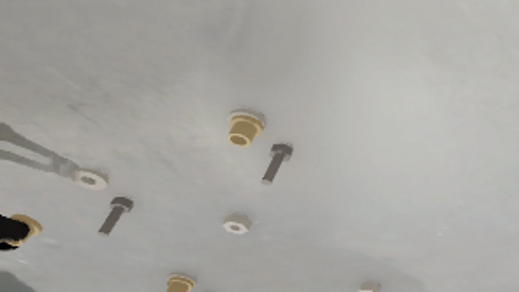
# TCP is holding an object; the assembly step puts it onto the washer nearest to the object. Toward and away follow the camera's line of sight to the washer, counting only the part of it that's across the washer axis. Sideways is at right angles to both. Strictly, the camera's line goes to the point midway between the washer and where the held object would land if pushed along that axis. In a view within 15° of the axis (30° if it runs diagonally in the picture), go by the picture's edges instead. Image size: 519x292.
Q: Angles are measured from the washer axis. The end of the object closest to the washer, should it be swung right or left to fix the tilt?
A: It should be swung left.
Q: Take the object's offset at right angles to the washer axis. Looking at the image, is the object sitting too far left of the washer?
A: Yes
